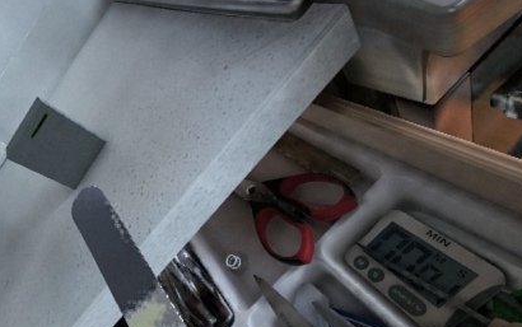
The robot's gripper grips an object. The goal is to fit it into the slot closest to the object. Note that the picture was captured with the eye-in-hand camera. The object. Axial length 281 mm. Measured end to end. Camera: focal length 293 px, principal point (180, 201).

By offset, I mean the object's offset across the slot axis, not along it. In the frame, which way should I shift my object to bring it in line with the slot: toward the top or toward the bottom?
top
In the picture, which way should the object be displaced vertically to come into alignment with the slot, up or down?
Up
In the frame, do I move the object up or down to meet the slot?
up
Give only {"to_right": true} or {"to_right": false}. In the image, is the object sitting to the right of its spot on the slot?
{"to_right": true}
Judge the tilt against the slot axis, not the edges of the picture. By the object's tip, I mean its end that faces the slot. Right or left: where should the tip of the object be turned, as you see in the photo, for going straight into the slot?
right
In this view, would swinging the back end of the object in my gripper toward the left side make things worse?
No
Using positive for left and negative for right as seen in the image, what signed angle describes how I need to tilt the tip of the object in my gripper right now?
-8°
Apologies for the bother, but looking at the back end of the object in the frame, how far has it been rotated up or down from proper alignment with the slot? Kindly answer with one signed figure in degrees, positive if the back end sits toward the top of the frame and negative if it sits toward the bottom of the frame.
-26°
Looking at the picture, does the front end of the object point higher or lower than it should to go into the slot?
higher
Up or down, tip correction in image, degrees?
Down 26°
